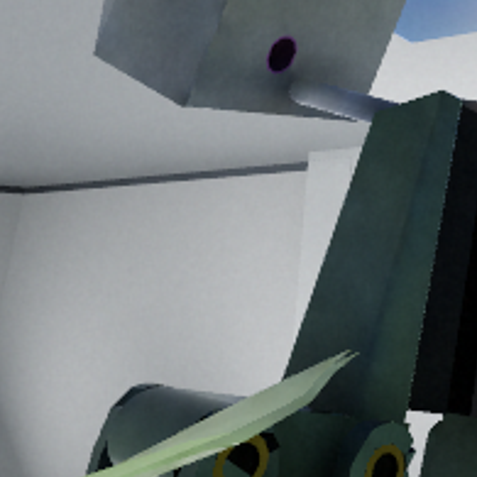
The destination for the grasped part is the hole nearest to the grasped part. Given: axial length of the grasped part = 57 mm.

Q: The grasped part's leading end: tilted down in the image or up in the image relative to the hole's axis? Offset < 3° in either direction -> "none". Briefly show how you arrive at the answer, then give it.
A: Leading end at (296, 89)
20 mm back along its center line: (363, 104)
If it were straight, that would be at (360, 122)
The difference has a component of 17.4 px up in the image
At about 4.51 px/mm, that's 17.4 / 4.51 = 3.9 mm
Its tail end leans asin(3.9 / 20) = 11° that way, so its leading end points down in the image
Answer: Down

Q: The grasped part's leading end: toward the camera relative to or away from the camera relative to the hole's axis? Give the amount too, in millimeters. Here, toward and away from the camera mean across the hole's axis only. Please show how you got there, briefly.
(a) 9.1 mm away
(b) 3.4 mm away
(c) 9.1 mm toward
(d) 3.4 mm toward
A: Leading end at (296, 89), hole at (282, 54)
Gap along the axis ≈ 1.0 mm
Pushed straight in, it lands at (293, 88)
Its miss has a component of 26.4 px away from the camera
Scale that way ≈ 2.9 px/mm
Offset = 26.4 / 2.9 = 9.1 mm
Answer: a

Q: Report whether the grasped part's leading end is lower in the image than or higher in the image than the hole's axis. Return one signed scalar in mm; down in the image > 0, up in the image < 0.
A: 5.6

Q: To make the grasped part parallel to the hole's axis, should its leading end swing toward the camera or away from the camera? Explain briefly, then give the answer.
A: If it were straight, the grasped part would be seen about 51° from end-on
It's seen about 47° from end-on
Its tail end leans 51 - 47 = 4° toward the camera, so its leading end points away from the camera
Answer: Toward

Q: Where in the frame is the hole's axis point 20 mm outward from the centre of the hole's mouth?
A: (348, 87)
